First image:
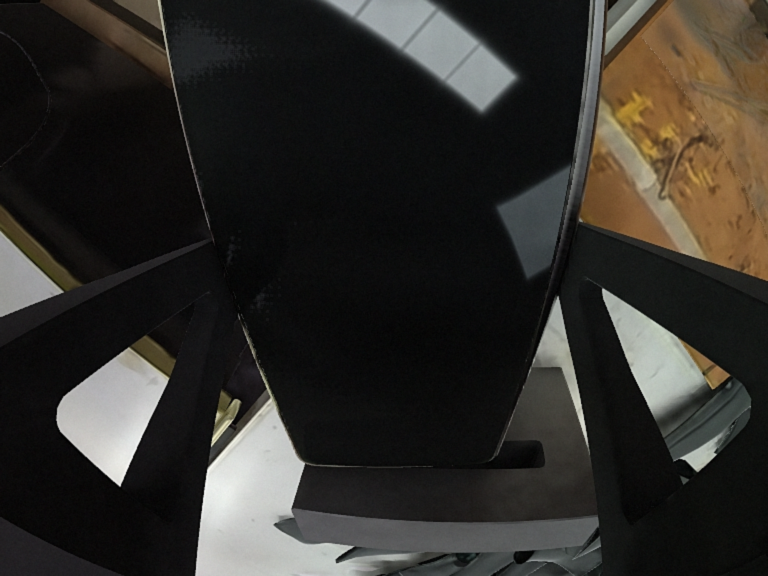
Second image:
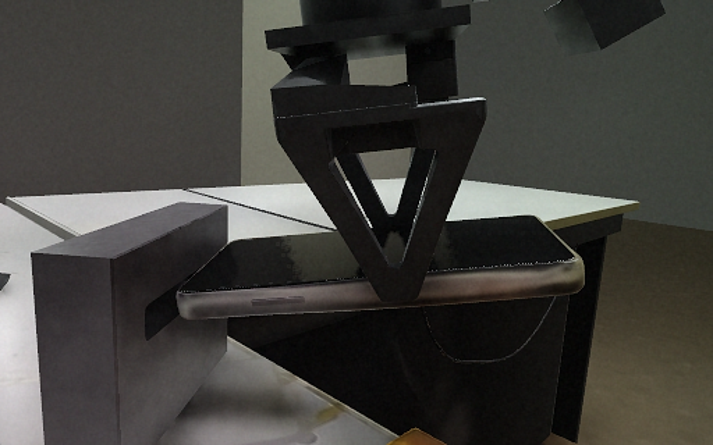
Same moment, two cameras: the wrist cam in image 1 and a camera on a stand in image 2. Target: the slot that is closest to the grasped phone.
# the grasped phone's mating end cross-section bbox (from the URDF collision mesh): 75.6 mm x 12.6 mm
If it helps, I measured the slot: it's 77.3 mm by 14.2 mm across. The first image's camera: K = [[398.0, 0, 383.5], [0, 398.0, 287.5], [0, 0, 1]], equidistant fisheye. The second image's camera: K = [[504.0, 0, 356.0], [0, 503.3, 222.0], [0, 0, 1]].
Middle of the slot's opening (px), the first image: (448, 454)
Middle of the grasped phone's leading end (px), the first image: (398, 455)
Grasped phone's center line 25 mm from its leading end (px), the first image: (397, 422)
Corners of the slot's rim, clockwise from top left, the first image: (353, 435), (541, 439), (546, 467), (347, 462)
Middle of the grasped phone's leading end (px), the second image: (205, 274)
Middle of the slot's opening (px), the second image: (187, 292)
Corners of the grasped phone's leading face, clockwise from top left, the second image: (171, 293), (227, 241), (231, 261), (177, 319)
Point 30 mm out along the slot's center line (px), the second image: (253, 297)
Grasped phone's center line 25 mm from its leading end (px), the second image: (256, 270)
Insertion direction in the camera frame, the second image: [-1.00, -0.07, 0.07]
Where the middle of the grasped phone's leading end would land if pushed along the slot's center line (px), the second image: (203, 274)
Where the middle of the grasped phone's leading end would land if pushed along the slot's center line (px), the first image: (398, 456)
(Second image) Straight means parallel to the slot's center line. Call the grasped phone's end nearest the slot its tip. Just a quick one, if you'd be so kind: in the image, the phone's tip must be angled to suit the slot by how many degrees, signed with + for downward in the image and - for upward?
-8°
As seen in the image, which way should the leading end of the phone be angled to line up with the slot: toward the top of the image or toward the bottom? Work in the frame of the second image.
top
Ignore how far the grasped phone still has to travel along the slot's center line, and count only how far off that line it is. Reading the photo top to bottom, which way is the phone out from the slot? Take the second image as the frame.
Toward the top
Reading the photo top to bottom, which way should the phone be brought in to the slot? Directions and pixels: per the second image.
Toward the bottom
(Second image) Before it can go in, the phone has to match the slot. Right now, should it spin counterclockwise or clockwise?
clockwise
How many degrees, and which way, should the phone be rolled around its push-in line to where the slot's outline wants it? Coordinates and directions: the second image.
5° clockwise.
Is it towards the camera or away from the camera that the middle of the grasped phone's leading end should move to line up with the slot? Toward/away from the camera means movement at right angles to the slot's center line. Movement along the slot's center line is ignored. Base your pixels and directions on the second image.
Towards
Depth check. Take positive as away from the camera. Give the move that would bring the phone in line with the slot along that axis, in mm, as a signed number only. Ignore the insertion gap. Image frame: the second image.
-18
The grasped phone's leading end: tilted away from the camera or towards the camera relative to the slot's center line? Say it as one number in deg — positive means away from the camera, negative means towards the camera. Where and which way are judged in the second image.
4
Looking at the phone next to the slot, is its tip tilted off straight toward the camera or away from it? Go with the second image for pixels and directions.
Its tip is tilted off away from the camera.
